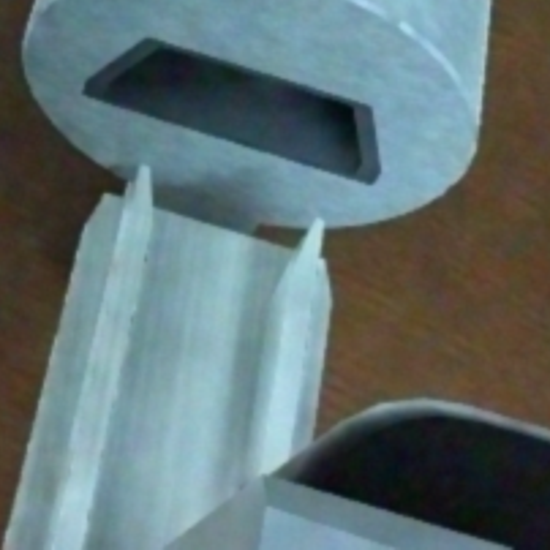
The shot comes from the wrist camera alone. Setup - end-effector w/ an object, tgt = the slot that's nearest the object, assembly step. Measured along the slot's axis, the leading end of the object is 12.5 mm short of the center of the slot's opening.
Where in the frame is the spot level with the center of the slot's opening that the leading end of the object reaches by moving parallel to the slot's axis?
[239, 123]
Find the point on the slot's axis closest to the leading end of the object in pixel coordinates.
[223, 196]
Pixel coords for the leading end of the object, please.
[221, 213]
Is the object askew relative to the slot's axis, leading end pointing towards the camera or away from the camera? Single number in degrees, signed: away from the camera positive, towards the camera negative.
-1
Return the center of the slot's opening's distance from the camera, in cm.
20.7 cm
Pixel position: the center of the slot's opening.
[241, 106]
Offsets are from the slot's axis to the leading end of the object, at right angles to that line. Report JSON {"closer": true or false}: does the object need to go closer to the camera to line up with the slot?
{"closer": true}
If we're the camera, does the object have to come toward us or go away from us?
toward us
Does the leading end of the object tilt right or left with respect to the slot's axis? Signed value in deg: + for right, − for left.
-1
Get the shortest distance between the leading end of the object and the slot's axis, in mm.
4
